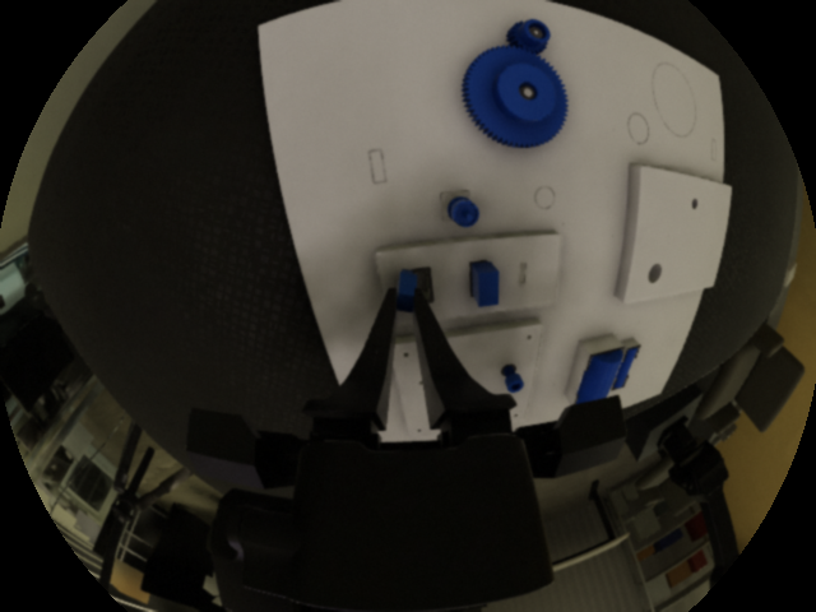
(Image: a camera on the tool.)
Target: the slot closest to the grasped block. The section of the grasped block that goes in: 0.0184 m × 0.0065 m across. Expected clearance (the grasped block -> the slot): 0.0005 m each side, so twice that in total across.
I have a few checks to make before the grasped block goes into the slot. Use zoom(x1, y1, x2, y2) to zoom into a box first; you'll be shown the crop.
zoom(320, 210, 450, 340)
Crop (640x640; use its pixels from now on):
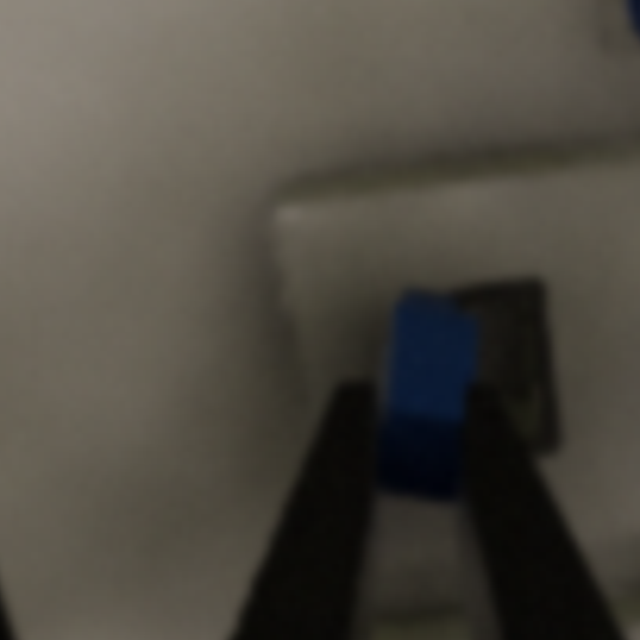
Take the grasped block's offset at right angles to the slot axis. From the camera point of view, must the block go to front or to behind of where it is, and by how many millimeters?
To behind, 3.8 mm
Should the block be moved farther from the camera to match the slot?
Yes
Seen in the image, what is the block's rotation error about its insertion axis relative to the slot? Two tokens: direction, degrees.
clockwise 19
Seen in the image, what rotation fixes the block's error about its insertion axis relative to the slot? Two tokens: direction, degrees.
anticlockwise 19
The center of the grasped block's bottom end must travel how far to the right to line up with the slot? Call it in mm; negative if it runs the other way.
+10.7
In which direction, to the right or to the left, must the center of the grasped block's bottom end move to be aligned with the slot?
right
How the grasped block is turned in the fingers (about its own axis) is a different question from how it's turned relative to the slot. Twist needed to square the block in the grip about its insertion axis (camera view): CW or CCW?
CCW
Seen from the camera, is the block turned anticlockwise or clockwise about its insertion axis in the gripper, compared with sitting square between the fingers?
Clockwise
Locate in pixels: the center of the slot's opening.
(504, 374)
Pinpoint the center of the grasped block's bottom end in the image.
(415, 361)
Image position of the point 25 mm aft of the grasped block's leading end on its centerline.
(421, 453)
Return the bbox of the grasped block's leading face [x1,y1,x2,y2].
[374, 285, 457, 433]
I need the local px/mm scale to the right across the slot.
8.1
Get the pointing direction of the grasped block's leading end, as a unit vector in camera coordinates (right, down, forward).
[-0.04, -0.46, 0.89]
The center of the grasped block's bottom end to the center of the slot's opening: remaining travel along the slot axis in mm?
1.6 mm
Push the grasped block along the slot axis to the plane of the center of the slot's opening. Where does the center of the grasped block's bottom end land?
(414, 355)
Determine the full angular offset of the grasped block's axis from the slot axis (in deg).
2°
